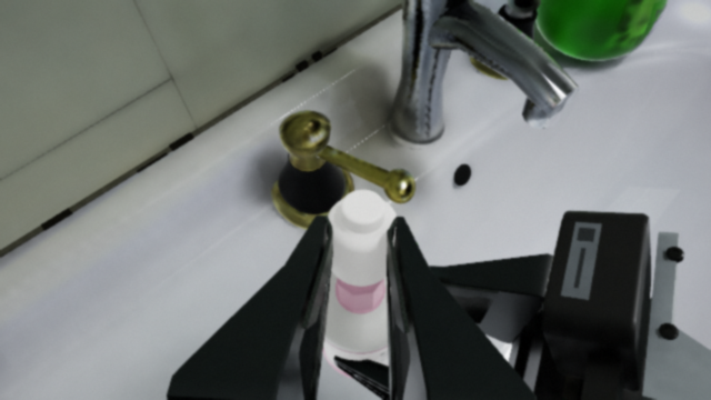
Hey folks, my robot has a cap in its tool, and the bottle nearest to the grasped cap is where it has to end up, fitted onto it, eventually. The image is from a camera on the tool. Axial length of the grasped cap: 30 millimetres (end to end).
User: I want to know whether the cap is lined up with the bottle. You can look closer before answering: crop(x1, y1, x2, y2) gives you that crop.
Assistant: crop(290, 160, 450, 320)
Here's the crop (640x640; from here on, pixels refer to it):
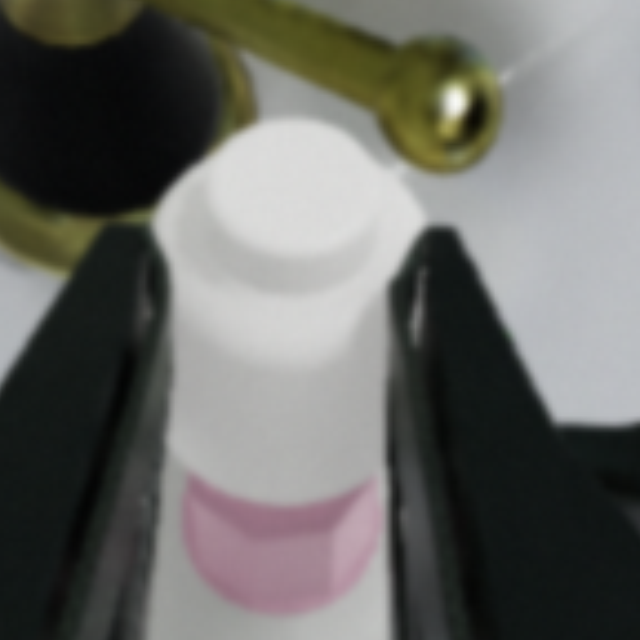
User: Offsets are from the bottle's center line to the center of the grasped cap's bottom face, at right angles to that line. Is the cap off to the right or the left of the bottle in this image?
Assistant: The right
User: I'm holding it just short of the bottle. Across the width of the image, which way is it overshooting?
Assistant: To the right.
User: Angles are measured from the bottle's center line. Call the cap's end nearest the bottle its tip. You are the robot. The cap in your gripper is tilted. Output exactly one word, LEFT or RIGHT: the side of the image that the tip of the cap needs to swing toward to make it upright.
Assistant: RIGHT
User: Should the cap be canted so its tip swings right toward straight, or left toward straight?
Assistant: Right
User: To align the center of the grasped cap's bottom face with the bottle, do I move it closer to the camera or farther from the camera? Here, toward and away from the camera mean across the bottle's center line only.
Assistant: closer
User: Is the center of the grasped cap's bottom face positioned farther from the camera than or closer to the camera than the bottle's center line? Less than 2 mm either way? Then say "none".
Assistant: farther
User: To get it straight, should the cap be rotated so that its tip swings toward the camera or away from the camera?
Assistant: Away from the camera
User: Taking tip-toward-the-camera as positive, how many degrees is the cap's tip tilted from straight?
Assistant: 11 degrees
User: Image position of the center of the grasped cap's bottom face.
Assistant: [284, 389]
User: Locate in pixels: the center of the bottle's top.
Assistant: [278, 447]
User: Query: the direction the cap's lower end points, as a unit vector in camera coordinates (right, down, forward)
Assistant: [-0.01, 0.64, 0.76]
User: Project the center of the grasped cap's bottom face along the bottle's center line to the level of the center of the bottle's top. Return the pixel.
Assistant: [284, 409]
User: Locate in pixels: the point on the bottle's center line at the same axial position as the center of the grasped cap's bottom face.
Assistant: [278, 428]
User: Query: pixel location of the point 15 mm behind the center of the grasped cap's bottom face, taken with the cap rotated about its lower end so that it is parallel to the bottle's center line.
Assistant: [282, 320]
